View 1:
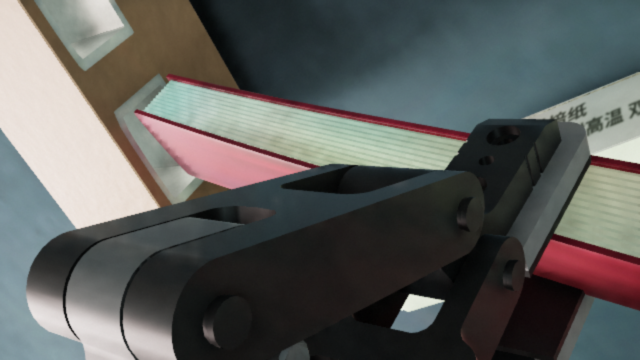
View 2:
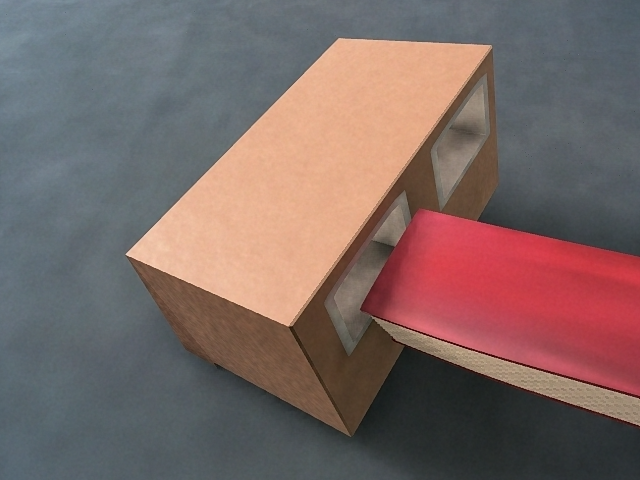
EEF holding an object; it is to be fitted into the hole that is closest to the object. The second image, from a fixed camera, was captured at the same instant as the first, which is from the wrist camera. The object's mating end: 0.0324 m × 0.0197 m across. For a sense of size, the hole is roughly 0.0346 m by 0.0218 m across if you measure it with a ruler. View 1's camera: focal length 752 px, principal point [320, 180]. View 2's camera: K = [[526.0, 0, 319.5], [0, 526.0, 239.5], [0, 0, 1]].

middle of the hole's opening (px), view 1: [167, 142]
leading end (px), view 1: [179, 126]
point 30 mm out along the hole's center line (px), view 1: [225, 133]
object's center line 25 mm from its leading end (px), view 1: [220, 135]
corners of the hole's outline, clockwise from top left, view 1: [120, 119], [160, 84], [209, 162], [174, 199]
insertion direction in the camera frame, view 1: [-0.76, 0.06, 0.64]
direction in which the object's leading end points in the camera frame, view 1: [-0.67, -0.17, 0.72]
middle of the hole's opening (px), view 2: [376, 271]
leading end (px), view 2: [405, 275]
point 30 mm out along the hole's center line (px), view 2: [483, 306]
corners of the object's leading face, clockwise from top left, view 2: [417, 206], [446, 245], [393, 342], [358, 308]
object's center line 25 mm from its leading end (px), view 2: [487, 297]
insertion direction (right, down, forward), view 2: [-0.80, -0.25, 0.55]
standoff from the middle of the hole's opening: 6.4 mm
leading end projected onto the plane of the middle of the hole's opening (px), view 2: [385, 268]
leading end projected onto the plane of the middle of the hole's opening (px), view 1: [167, 127]
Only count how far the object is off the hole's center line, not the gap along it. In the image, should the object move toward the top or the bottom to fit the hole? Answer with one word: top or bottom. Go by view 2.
bottom
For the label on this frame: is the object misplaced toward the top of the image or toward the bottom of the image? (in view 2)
Top
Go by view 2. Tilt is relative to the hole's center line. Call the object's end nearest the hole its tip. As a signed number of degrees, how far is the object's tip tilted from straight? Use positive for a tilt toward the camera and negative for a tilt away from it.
-15°
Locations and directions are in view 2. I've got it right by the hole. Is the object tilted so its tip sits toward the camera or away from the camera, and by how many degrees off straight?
Tip away from the camera, 15°
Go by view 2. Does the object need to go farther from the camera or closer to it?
Closer to the camera, by 4.8 mm.
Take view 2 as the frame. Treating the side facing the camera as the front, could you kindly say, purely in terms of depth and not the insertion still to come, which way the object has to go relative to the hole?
Toward the front
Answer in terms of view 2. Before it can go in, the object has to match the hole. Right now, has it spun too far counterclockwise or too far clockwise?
counterclockwise
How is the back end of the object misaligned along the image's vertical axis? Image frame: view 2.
Tilted up
